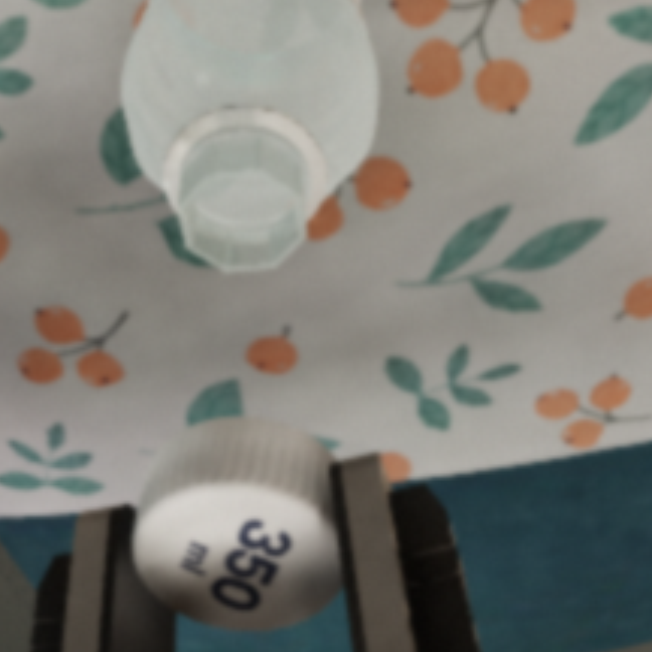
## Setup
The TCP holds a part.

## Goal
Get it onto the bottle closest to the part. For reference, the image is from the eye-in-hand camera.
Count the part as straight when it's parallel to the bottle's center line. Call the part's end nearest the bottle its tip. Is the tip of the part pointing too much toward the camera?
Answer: No
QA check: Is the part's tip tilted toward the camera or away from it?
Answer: The tip is tilted 10° away from the camera.
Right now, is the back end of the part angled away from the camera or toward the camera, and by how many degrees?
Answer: Toward the camera, 10 degrees
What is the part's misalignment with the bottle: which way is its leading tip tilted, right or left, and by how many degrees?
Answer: Right, 4 degrees
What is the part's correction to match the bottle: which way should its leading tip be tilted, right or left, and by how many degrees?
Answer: Left, 4 degrees
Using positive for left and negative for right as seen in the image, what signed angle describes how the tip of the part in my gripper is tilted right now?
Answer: -4°
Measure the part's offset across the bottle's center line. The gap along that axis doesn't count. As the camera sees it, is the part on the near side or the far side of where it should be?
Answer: the far side
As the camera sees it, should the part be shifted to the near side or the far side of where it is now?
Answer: the near side
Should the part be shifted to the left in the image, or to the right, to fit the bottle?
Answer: It should be shifted to the left.
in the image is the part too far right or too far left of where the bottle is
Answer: too far right
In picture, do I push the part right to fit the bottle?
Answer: No
